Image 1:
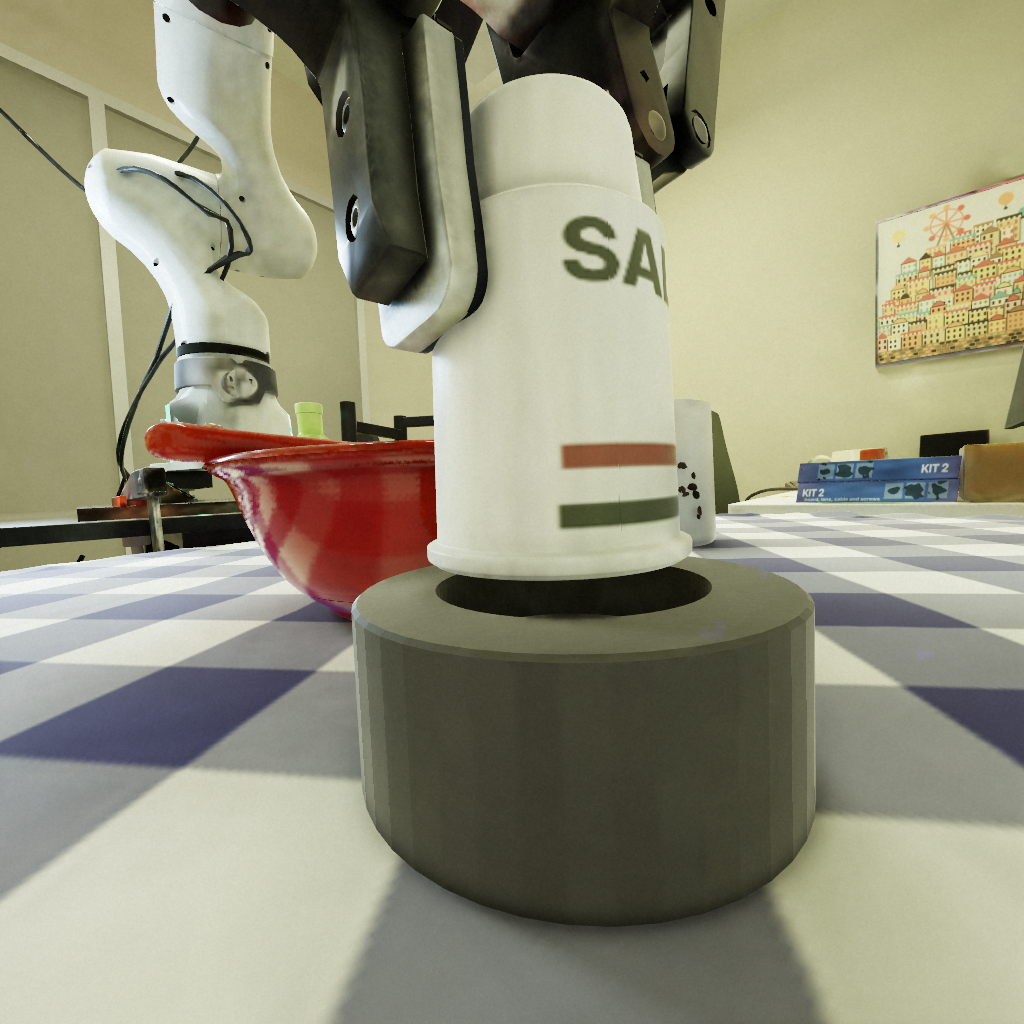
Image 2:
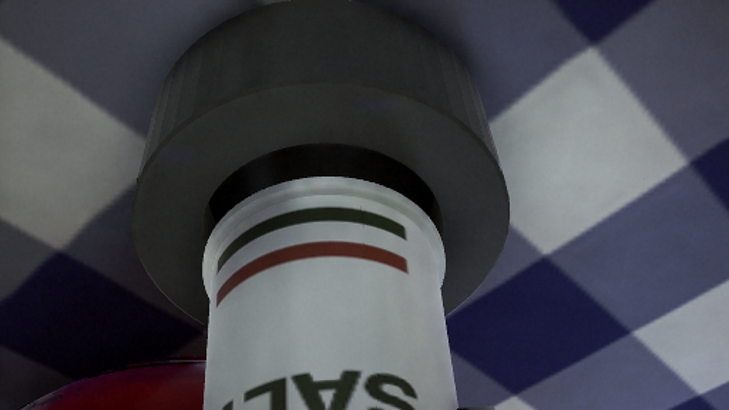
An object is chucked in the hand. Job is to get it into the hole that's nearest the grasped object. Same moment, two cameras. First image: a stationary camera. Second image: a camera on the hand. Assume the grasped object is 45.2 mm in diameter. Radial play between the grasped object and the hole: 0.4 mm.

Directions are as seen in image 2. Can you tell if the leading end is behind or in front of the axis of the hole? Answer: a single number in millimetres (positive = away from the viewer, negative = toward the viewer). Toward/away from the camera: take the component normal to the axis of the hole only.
+3
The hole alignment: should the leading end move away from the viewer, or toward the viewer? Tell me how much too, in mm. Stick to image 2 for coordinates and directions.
toward, 3 mm
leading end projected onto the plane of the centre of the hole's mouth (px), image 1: (557, 578)
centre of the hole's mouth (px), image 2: (323, 238)
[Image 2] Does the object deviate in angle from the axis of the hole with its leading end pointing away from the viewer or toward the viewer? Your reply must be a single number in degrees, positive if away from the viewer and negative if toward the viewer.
+1
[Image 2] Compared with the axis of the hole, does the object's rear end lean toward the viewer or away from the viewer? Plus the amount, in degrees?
toward, 1°
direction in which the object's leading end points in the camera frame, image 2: [-0.07, -0.66, 0.75]
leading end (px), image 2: (324, 264)
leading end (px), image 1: (556, 555)
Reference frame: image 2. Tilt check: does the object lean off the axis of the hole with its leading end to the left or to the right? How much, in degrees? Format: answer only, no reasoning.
left, 1°
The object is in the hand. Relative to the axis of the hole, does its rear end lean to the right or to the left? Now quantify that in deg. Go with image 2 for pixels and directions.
right, 1°
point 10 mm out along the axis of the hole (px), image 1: (566, 523)
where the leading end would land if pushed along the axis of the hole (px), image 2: (324, 248)
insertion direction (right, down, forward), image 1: [0.04, 1.00, 0.06]
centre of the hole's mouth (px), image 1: (568, 580)
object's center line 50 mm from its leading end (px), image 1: (545, 265)
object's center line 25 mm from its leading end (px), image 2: (329, 372)
